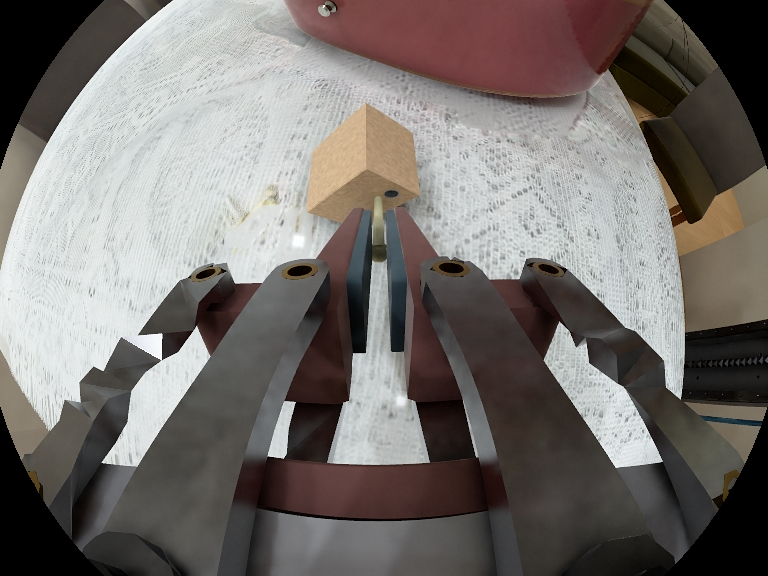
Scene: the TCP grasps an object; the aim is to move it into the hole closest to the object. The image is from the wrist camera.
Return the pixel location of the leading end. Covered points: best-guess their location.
(378, 197)

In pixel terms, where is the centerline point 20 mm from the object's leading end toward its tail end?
(378, 239)

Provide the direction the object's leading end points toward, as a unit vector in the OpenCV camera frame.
[-0.02, -0.98, 0.22]

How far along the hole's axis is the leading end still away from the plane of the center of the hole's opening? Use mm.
0.2 mm

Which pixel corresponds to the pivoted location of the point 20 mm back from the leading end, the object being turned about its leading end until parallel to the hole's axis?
(379, 239)

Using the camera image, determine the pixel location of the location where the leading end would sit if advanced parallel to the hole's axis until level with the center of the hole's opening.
(378, 197)

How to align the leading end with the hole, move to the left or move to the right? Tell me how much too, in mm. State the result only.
5.7 mm right

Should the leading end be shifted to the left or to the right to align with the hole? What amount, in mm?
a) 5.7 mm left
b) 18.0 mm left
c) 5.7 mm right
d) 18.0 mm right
c

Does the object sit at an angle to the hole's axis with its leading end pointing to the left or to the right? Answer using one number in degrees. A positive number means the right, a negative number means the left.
1
